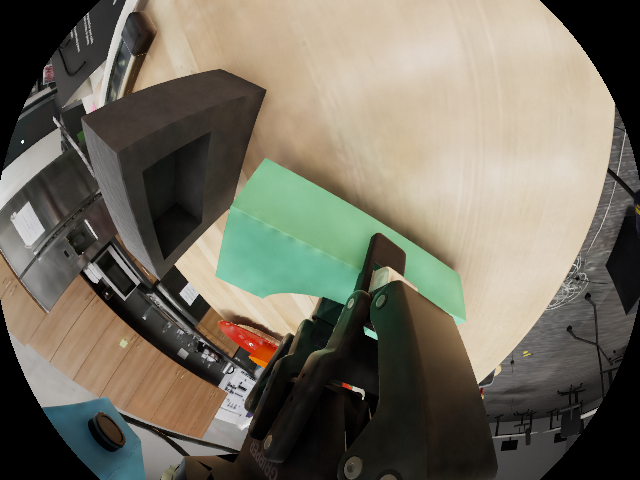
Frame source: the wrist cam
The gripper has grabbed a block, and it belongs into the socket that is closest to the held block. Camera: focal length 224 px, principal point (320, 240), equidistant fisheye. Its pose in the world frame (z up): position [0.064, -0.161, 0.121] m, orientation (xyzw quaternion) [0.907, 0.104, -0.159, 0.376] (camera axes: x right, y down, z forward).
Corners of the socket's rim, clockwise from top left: (142, 171), (211, 131), (202, 222), (164, 261)
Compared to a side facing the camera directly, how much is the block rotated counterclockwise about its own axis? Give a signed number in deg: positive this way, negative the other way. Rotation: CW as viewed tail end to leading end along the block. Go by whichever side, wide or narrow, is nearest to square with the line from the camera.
-34
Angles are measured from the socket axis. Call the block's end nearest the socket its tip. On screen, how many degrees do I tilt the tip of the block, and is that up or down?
9°, up
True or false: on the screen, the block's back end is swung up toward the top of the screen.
True
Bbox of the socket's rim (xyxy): [142, 131, 211, 261]
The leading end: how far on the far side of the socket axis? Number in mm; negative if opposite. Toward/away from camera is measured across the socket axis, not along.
4.5
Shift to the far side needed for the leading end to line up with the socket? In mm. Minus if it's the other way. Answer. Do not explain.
-4.5
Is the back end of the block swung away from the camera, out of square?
Yes
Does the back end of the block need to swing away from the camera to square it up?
No
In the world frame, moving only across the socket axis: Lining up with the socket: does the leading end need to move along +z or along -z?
+z
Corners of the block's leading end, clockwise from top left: (265, 157), (235, 234), (214, 276), (230, 206)
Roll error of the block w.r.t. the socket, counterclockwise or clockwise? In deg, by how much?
0°
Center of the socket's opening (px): (180, 204)
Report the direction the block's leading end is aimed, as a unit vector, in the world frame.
[-0.88, 0.43, 0.20]
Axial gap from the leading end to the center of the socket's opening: 33.1 mm
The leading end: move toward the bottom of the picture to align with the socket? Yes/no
Yes
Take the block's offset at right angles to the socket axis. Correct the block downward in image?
Yes
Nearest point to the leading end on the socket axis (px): (222, 237)
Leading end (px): (233, 224)
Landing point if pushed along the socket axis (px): (192, 194)
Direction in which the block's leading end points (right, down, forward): [-0.86, -0.44, -0.26]
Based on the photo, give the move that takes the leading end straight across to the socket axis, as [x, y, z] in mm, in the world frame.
[-0.3, -0.6, 10.0]
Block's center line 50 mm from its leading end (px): (311, 263)
